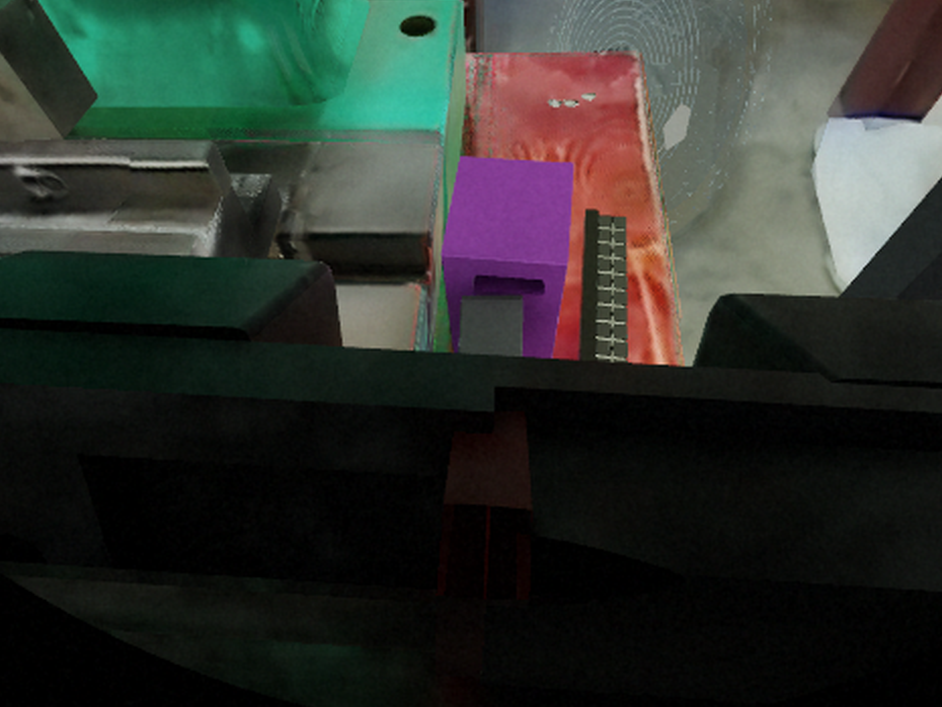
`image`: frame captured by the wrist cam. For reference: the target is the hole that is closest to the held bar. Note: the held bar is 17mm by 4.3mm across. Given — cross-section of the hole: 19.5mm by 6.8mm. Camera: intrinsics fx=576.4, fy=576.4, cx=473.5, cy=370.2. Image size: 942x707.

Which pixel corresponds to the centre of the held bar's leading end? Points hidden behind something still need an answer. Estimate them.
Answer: (492, 296)
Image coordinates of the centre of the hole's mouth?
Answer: (508, 285)
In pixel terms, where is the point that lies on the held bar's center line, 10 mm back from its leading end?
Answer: (491, 330)
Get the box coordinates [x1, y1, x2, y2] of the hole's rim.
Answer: [472, 275, 544, 295]
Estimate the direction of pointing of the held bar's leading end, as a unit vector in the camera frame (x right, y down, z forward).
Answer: [0.04, -0.97, 0.26]
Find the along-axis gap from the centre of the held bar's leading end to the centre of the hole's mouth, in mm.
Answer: 1.2
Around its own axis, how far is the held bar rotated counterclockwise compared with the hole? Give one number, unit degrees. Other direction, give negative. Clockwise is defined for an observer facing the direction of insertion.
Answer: 2
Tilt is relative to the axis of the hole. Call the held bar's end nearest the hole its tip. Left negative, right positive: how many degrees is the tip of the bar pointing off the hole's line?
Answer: -5°
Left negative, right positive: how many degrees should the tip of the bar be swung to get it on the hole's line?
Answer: 5°
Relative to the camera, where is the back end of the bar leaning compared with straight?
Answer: Away from the camera
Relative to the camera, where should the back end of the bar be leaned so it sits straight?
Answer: Toward the camera
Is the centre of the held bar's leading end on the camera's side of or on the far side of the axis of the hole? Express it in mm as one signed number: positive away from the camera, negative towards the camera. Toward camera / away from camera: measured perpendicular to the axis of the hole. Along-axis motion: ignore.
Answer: 4.3
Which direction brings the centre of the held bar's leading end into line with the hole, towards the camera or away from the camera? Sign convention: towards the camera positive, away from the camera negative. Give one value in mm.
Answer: 4.3
